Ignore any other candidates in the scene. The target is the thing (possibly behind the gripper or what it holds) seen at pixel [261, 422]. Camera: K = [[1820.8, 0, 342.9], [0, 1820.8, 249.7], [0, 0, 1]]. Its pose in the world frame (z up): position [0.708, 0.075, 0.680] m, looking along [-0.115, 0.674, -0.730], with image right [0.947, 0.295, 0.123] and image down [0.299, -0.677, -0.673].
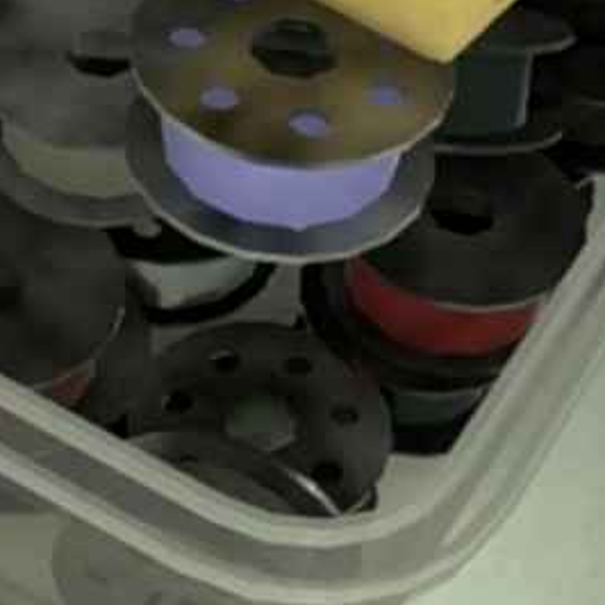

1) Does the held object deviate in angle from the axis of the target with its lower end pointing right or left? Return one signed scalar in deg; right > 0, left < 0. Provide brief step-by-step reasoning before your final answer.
Lower end at (279, 148)
10 mm back along its center line: (296, 34)
If it were straight, that would be at (295, 35)
The difference has a component of 0.9 px right
At about 15.88 px/mm, that's 0.9 / 15.88 = 0.1 mm
Its tail end leans asin(0.1 / 10) = 1° that way, so its lower end points left
=> -1

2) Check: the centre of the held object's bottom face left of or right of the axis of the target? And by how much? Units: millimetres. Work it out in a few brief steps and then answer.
Lower end at (279, 148), target at (261, 422)
Gap along the axis ≈ 29.2 mm
Pushed straight on, it lands at (243, 412)
Its miss has a component of 18.5 px left
Scale that way ≈ 12.73 px/mm
Offset = 18.5 / 12.73 = 1.5 mm
=> 1.5 mm left

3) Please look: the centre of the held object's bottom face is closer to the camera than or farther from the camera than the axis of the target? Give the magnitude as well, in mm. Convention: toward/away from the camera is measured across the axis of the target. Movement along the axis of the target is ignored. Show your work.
Lower end at (279, 148), target at (261, 422)
Gap along the axis ≈ 29.2 mm
Pushed straight on, it lands at (243, 412)
Its miss has a component of 7.3 px farther from the camera
Scale that way ≈ 10.14 px/mm
Offset = 7.3 / 10.14 = 0.7 mm
=> 0.7 mm farther

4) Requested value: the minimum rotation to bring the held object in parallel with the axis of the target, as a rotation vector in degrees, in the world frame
[1, 0, 0]

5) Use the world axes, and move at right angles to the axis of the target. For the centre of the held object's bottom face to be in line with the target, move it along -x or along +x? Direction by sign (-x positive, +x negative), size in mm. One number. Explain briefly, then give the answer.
Move right ≈ 1.5 mm, along [0.98, 0.22, 0.00]
Move farther from the camera ≈ -0.7 mm, along [-0.22, 0.98, 0.00]
x: 1.5 × 0.98 + -0.7 × -0.22 = 1.6 mm
=> -1.6

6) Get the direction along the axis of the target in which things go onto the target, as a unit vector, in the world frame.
[0.00, 0.00, -1.00]
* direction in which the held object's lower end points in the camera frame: [-0.13, 0.68, 0.72]
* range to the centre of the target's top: 14.4 cm
